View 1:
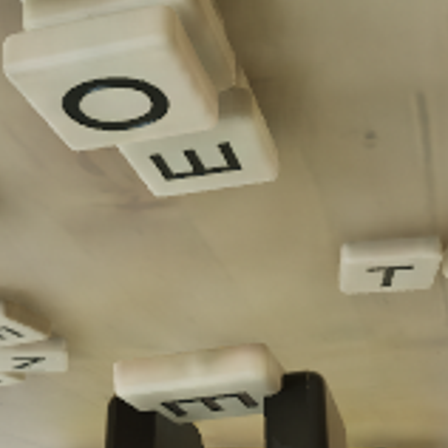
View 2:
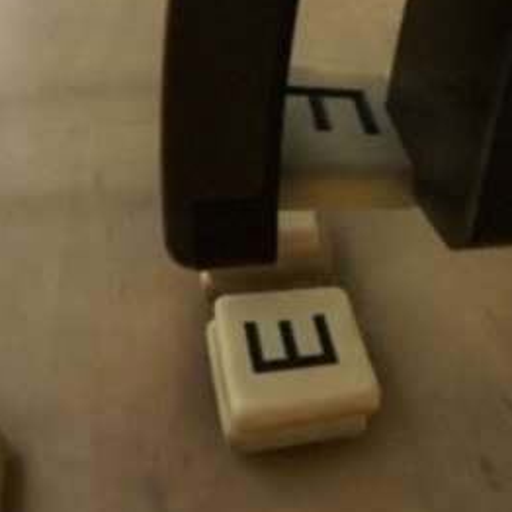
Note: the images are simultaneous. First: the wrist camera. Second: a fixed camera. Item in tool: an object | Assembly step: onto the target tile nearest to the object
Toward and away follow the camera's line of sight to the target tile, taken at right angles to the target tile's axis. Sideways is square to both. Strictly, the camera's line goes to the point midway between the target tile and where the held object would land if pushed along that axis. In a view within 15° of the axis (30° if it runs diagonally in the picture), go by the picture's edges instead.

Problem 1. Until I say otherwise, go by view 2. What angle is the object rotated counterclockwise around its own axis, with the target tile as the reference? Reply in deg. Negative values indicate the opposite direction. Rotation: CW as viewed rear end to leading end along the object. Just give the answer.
0

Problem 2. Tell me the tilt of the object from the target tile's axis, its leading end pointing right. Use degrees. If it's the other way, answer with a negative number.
-1

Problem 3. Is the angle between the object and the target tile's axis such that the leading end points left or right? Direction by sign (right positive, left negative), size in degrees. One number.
-1
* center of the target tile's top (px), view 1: (199, 162)
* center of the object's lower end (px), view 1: (207, 370)
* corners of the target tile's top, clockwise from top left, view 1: (107, 139), (252, 115), (281, 182), (154, 201)
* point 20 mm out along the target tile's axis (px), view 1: (203, 301)
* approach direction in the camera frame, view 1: [-0.03, -0.96, 0.26]
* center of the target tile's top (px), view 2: (293, 343)
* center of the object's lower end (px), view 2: (309, 148)
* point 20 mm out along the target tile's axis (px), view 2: (299, 223)
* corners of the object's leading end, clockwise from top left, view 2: (213, 92), (377, 102), (426, 210), (218, 213)
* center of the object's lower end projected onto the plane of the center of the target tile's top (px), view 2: (294, 341)
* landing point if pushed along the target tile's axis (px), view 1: (200, 161)
